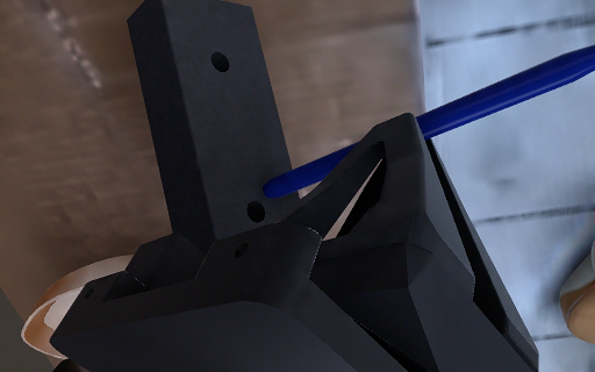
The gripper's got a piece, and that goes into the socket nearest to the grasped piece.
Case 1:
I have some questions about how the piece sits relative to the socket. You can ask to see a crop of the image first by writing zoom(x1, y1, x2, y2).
zoom(210, 140, 330, 260)
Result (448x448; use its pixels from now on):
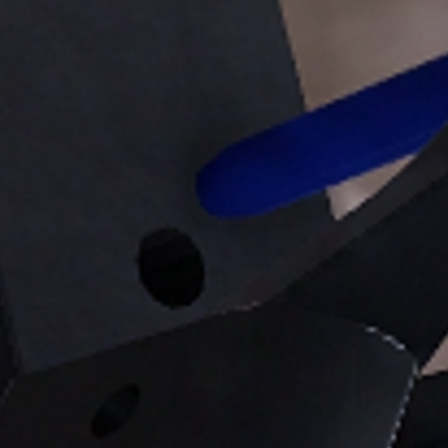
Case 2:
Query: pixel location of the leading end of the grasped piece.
(215, 191)
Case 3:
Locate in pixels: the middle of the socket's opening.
(171, 267)
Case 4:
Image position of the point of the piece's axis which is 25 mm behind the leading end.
(397, 118)
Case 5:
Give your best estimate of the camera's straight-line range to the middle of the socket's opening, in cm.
19.9 cm
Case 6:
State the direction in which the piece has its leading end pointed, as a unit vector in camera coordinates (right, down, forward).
[-0.74, 0.30, 0.60]
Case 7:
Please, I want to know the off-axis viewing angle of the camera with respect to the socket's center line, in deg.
41°
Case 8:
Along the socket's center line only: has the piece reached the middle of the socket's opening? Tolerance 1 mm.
yes
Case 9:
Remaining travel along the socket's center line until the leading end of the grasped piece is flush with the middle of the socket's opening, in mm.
0.8 mm
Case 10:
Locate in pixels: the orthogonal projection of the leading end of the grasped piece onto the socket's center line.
(176, 265)
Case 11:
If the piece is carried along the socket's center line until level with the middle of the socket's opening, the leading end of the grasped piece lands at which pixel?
(210, 193)
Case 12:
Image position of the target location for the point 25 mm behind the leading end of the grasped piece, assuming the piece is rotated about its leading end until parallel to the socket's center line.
(379, 125)
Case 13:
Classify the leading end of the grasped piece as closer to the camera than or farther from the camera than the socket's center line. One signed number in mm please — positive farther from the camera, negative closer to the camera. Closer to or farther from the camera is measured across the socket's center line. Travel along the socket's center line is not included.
8.8
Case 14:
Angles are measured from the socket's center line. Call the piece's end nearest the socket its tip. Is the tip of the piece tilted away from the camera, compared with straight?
No
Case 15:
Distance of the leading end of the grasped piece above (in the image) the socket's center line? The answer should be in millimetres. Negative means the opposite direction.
5.6
